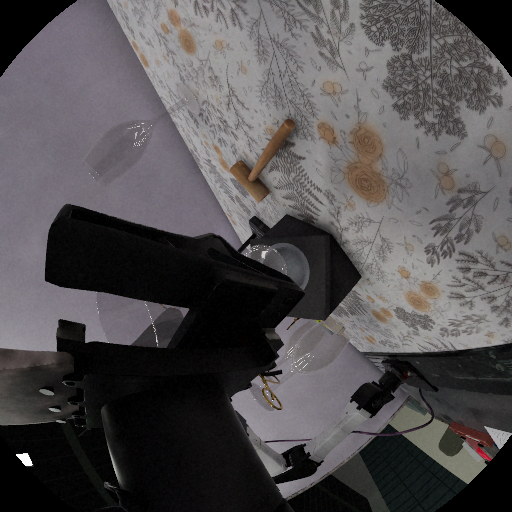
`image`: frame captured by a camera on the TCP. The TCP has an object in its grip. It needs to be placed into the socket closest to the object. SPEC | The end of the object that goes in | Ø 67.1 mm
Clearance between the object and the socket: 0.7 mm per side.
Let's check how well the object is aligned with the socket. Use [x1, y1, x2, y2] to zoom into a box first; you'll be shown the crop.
[20, 130, 330, 440]
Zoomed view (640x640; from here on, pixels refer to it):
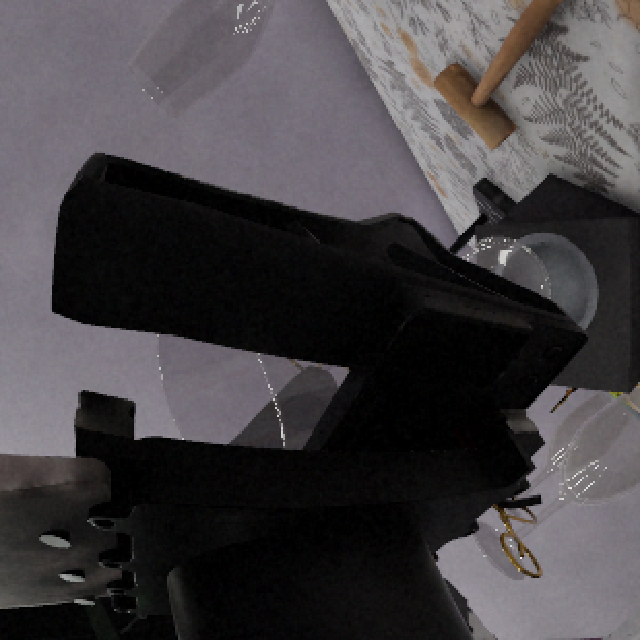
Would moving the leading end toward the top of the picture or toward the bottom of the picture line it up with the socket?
Down
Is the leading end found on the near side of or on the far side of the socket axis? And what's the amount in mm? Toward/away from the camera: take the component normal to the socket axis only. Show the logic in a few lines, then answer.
Leading end at x=499, y=291, socket at x=542, y=291
Gap along the axis ≈ 41.9 mm
Pushed straight in, it lands at x=530, y=284
Its miss has a component of 10.2 px to the far side
Scale that way ≈ 1.28 px/mm
Offset = 10.2 / 1.28 = 8.0 mm
Final answer: 8.0 mm to the far side
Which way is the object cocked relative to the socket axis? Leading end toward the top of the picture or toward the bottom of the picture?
Up
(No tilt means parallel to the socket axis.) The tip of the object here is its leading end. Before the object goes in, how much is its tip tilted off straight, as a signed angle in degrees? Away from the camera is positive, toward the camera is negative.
+9°
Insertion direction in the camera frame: [0.54, -0.04, 0.84]
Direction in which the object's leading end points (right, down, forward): [0.40, -0.09, 0.91]
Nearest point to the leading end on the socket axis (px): x=512, y=298
